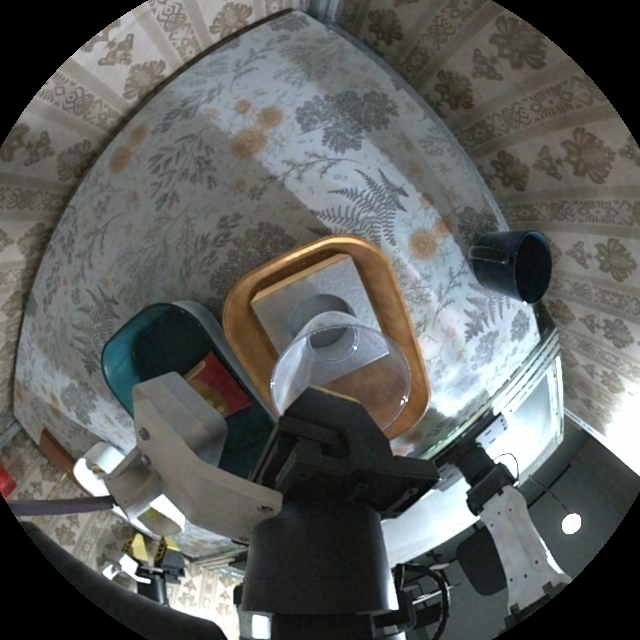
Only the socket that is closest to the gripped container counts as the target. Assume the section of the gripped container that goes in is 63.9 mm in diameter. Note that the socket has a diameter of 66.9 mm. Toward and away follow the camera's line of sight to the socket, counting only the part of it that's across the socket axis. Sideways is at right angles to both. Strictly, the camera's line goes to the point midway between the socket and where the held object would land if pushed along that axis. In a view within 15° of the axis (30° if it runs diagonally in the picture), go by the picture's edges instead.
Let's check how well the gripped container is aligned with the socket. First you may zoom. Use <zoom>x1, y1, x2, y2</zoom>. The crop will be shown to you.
<zoom>260, 260, 440, 440</zoom>
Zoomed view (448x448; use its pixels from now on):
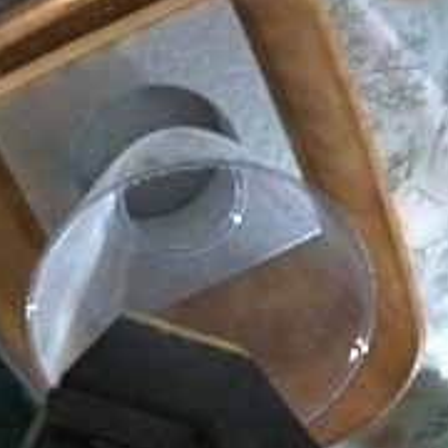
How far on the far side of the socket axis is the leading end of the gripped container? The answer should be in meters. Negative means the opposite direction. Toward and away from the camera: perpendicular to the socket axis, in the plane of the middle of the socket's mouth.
0.010
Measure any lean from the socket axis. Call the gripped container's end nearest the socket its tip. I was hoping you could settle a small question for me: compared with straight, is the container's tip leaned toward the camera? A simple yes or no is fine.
No
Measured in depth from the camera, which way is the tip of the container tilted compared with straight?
Away from the camera
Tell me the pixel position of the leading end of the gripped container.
(180, 193)
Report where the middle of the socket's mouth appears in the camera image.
(156, 172)
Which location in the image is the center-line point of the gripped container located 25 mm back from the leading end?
(184, 218)
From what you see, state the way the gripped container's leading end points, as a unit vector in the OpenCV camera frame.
[-0.01, -0.26, 0.97]
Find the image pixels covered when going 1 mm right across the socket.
2.7
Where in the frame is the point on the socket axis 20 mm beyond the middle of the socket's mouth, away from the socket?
(163, 190)
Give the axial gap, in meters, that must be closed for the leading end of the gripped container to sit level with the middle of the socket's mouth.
Hard to tell at this size: roughly 0.001 to 0.026 m. A closer look would help.
